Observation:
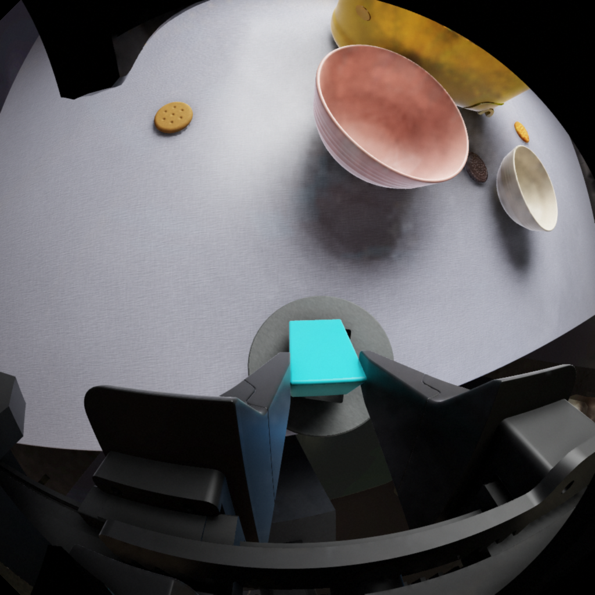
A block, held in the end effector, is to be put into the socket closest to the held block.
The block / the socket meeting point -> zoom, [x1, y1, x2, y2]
[230, 260, 390, 420]
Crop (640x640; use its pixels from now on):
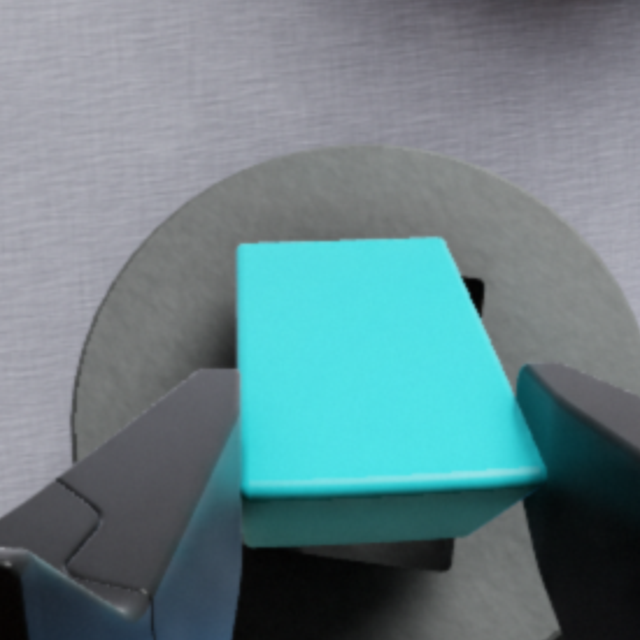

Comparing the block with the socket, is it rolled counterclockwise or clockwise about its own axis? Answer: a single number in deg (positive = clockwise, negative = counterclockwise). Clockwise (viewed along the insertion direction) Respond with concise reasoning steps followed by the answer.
Across its leading end, its midline runs from (239, 392) to (457, 384)
Matched to the socket, that would run from (241, 371) to (457, 405)
So it's rolled about 12° counterclockwise
Final answer: -12

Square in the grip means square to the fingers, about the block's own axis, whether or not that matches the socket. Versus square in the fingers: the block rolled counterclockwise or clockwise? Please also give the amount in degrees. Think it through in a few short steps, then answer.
Across its leading end, its midline runs from (239, 392) to (457, 384)
Square in the fingers, that would run from (239, 390) to (458, 386)
So it's rolled about 1° counterclockwise
Final answer: 1° counterclockwise

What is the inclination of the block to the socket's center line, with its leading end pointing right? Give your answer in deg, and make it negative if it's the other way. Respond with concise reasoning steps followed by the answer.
Leading end at (349, 389)
30 mm back along its center line: (371, 313)
If it were straight, that would be at (347, 316)
The difference has a component of 24.2 px right
At about 9.57 px/mm, that's 24.2 / 9.57 = 2.5 mm
Its back end leans asin(2.5 / 30) = 5° that way, so its leading end points left
Final answer: -5

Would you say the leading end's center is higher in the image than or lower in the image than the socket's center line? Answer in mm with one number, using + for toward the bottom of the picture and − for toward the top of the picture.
-0.6

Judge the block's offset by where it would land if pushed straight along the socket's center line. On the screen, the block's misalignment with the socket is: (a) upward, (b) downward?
(a) upward

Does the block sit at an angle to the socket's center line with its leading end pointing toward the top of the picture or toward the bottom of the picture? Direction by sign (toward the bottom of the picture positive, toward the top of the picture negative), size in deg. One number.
1
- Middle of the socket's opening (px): (364, 408)
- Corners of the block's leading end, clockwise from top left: (236, 247), (443, 241), (471, 537), (243, 549)
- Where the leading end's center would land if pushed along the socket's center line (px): (350, 404)
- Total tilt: 5°
